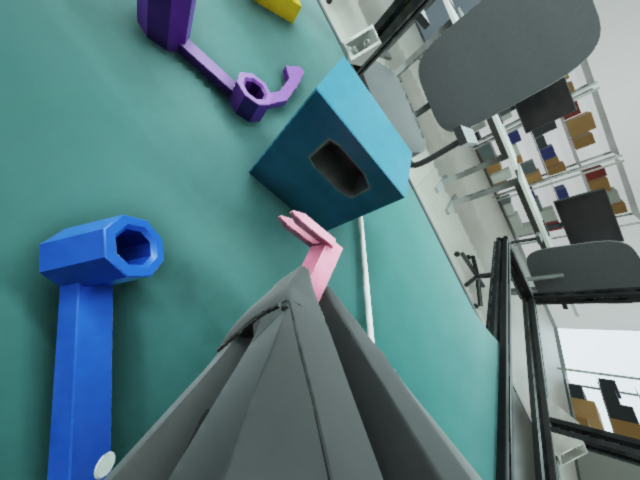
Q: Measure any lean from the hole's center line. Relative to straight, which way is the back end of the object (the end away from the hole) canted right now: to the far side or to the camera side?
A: Far side
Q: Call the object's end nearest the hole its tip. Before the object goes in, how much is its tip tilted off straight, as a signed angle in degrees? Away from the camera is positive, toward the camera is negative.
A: -11°
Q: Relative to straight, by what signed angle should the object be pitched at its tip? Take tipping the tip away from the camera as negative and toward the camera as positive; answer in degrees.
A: -11°
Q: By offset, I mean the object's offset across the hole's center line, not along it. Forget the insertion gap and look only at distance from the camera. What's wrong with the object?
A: Too far from the camera.
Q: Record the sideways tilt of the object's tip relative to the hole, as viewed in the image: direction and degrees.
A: Right, 3°
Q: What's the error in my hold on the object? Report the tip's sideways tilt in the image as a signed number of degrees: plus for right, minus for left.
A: 3°
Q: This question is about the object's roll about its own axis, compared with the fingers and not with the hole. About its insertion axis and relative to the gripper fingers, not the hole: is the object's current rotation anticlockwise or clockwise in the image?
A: clockwise
